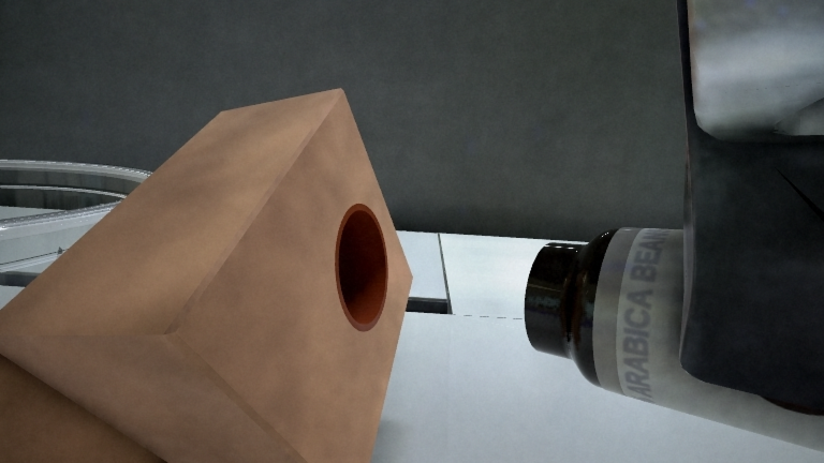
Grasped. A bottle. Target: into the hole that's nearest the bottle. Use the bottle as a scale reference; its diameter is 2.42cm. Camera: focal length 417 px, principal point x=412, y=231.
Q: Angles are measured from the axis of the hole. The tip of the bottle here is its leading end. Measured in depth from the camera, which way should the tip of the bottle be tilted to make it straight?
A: Toward the camera

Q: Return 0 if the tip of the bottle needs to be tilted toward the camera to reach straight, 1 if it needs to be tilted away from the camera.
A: 0

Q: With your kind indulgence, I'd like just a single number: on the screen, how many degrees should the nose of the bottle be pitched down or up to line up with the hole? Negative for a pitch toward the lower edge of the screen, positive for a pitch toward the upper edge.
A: -9°

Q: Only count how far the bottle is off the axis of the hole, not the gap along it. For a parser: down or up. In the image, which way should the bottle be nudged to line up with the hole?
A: up

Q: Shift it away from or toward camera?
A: Away
